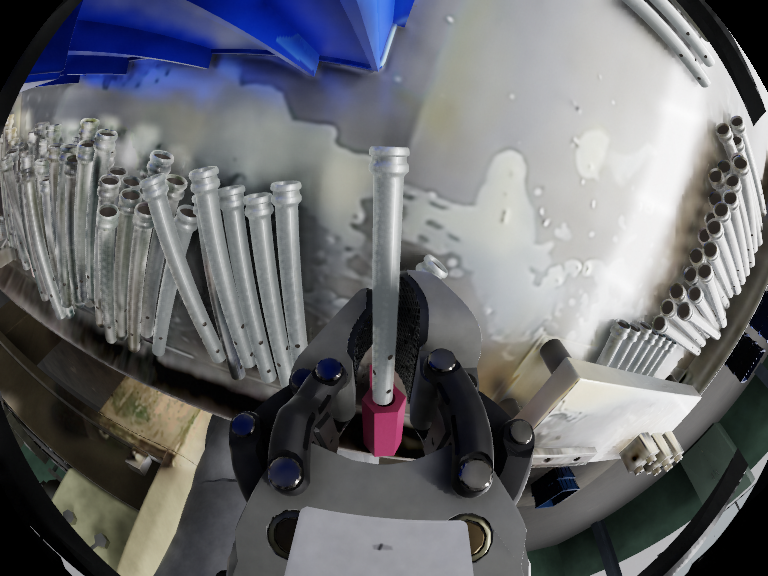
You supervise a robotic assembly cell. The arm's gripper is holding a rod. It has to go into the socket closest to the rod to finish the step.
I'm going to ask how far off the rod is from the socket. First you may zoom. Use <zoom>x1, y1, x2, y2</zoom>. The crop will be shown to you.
<zoom>330, 340, 430, 440</zoom>
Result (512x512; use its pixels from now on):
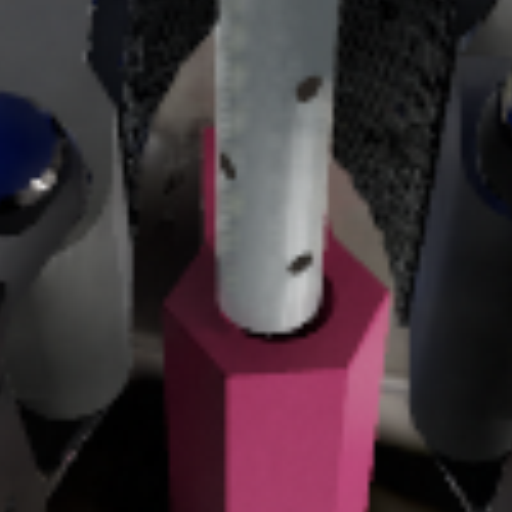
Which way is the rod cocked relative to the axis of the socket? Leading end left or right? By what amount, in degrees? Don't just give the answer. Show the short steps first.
Leading end at (268, 297)
30 mm back along its center line: (274, 97)
If it were straight, that would be at (274, 97)
The difference has a component of 0.3 px right
At about 10.3 px/mm, that's 0.3 / 10.3 = 0.0 mm
Its tail end leans asin(0.0 / 30) = 0° that way
So: 0°
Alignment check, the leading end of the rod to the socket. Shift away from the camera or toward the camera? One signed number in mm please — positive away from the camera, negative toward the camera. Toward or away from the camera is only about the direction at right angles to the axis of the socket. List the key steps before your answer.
Leading end at (268, 297), socket at (277, 297)
Gap along the axis ≈ 2.3 mm
Pushed straight in, it lands at (268, 310)
Its miss has a component of 13.8 px toward the camera
Scale that way ≈ 6.68 px/mm
Offset = 13.8 / 6.68 = 2.1 mm
So: +2.1
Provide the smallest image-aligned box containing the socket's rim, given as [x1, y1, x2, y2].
[218, 255, 335, 342]
